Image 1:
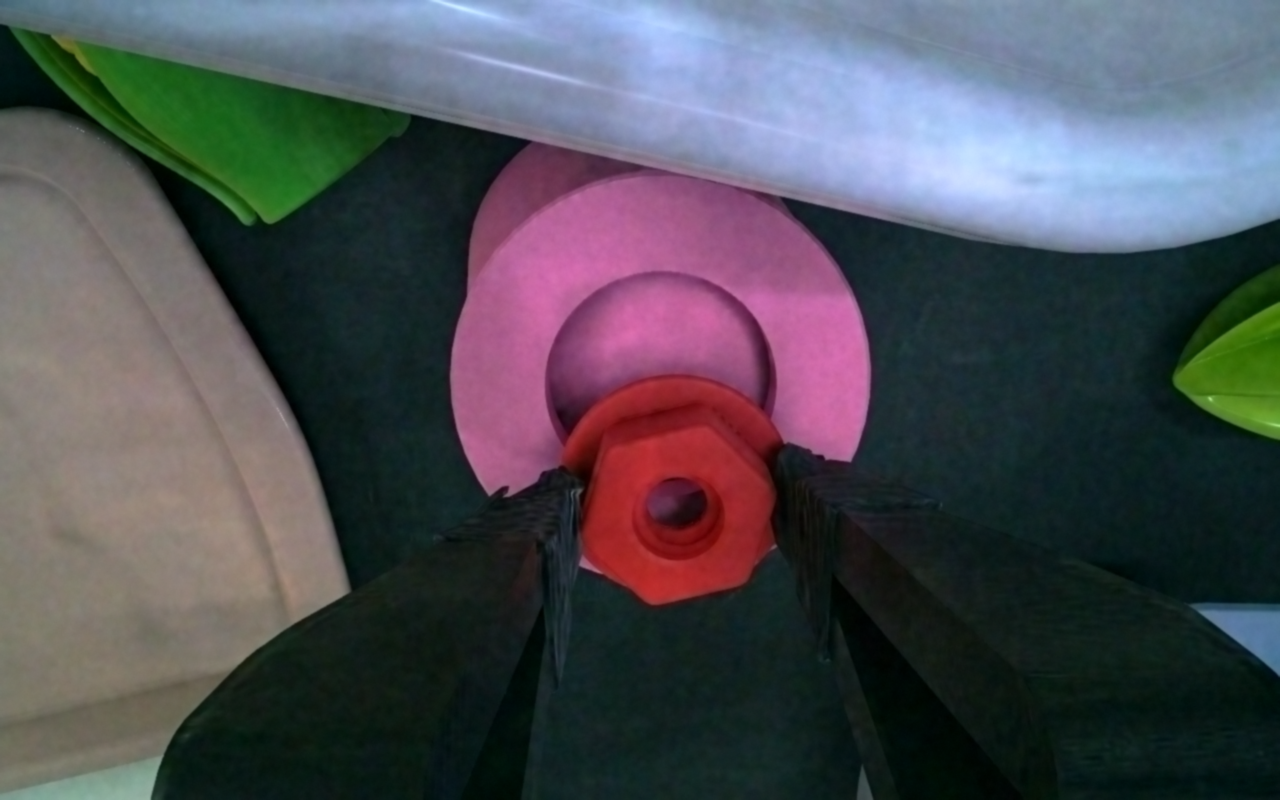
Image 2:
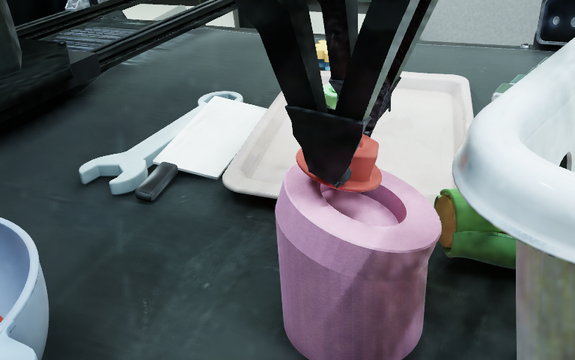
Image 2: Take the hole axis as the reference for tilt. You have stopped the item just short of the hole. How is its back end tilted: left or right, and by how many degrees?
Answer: Left, 1.5°

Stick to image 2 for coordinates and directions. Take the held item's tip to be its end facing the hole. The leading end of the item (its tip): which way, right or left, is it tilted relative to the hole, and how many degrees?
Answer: Right, 1.5°

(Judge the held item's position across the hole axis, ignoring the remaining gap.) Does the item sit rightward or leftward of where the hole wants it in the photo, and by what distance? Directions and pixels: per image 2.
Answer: Leftward, 13.2 mm

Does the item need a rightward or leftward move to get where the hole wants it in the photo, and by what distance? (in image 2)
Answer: Rightward, 13.2 mm
